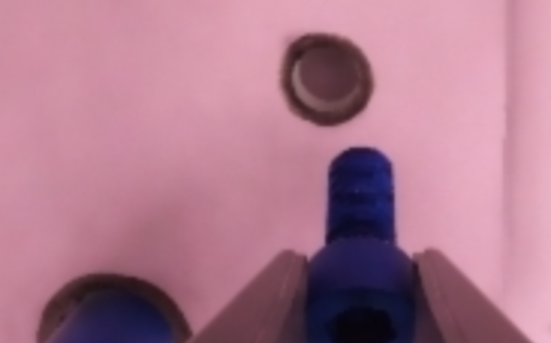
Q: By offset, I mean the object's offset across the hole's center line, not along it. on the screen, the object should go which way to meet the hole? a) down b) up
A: b
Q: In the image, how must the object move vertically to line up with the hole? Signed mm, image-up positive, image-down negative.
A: +10.0 mm
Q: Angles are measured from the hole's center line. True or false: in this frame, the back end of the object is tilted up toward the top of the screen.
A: False
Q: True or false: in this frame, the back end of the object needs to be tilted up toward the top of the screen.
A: True
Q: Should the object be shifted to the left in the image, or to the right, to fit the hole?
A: It should be shifted to the left.
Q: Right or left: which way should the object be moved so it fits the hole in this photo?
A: left
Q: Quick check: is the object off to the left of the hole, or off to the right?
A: It's off to the right.
